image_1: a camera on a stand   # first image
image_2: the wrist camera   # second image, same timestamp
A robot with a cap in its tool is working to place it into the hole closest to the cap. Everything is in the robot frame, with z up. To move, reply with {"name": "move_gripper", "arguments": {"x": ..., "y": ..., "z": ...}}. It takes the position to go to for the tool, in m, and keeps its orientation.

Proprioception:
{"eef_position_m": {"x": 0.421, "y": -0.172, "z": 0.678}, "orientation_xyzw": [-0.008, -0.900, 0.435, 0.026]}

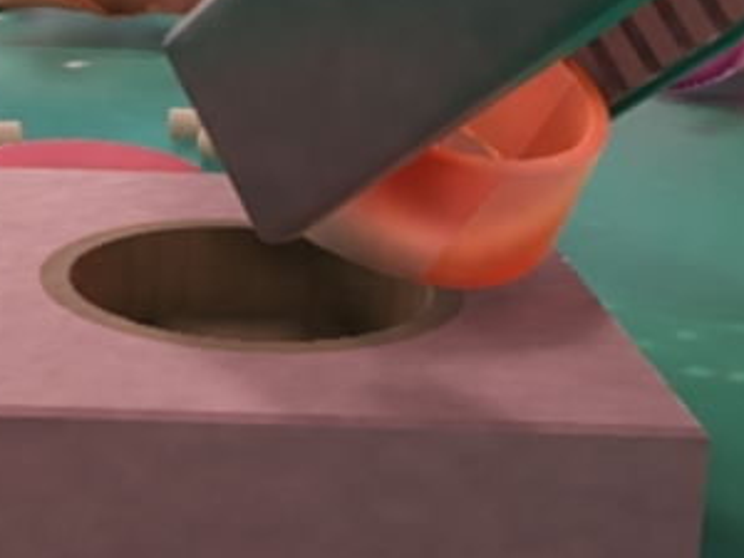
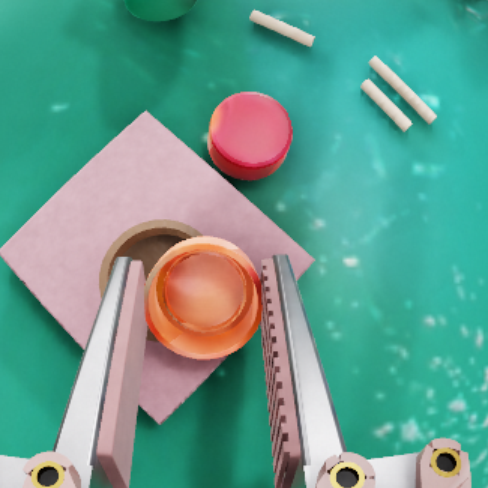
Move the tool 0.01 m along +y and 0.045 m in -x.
{"name": "move_gripper", "arguments": {"x": 0.376, "y": -0.162, "z": 0.678}}
